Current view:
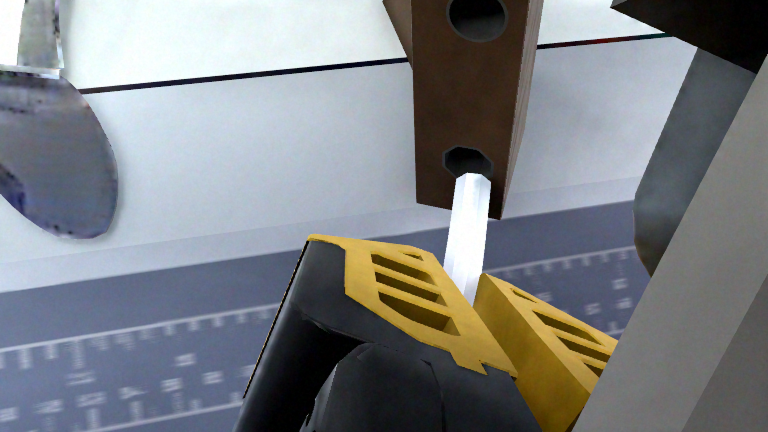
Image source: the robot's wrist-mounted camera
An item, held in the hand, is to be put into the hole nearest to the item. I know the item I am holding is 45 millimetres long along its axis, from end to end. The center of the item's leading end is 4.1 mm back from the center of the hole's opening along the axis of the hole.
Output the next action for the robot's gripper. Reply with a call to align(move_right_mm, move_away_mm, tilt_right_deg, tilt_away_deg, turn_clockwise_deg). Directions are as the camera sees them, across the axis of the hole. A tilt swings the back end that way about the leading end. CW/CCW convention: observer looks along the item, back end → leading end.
align(-2.7, -1.5, -6, 0, 0)
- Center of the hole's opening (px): [467, 164]
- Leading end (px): [473, 184]
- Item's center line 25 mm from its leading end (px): [458, 276]
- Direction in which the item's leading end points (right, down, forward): [0.21, -0.78, 0.59]
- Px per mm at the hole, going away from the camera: 2.9
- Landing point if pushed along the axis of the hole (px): [477, 171]
